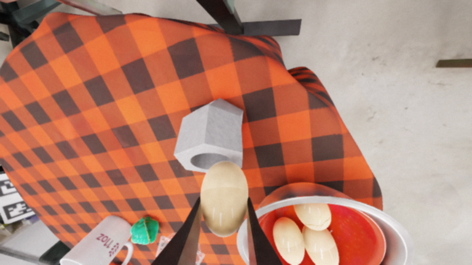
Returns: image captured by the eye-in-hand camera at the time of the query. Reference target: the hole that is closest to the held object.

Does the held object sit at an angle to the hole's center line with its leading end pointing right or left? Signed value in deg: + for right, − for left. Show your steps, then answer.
Leading end at (225, 162)
50 mm back along its center line: (224, 215)
If it were straight, that would be at (224, 215)
The difference has a component of 0.0 px right
At about 1.14 px/mm, that's 0.0 / 1.14 = 0.0 mm
Its back end leans asin(0.0 / 50) = 0° that way
Answer: 0

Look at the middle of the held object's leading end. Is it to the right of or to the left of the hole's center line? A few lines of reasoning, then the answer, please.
Leading end at (225, 162), hole at (211, 162)
Gap along the axis ≈ 3.8 mm
Pushed straight in, it lands at (225, 159)
Its miss has a component of 13.9 px right
Scale that way ≈ 0.9 px/mm
Offset = 13.9 / 0.9 = 15.4 mm
Answer: Right

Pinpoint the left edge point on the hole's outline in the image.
(190, 161)

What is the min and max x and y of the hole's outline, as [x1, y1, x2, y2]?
[190, 153, 231, 169]

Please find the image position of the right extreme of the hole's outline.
(231, 162)

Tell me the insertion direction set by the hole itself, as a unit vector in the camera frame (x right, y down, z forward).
[-0.03, -0.81, 0.58]

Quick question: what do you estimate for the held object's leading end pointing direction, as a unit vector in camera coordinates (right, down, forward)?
[-0.03, -0.82, 0.57]
